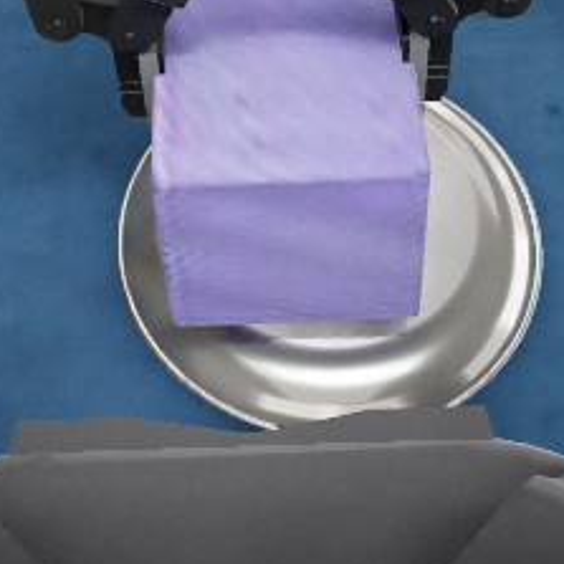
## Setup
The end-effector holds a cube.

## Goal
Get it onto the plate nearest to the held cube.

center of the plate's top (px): (328, 208)
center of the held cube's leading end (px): (289, 213)
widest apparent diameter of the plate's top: 338 px
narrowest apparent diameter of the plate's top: 290 px
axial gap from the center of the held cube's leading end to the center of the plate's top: 25 mm
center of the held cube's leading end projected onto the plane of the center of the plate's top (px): (289, 257)

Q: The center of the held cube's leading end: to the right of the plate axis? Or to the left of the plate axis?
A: left

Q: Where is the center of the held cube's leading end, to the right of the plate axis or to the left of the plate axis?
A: left

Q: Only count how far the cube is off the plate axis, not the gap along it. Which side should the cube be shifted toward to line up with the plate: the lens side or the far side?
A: the far side

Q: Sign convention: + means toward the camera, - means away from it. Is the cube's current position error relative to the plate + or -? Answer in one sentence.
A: The error is +.
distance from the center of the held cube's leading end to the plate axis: 22 mm
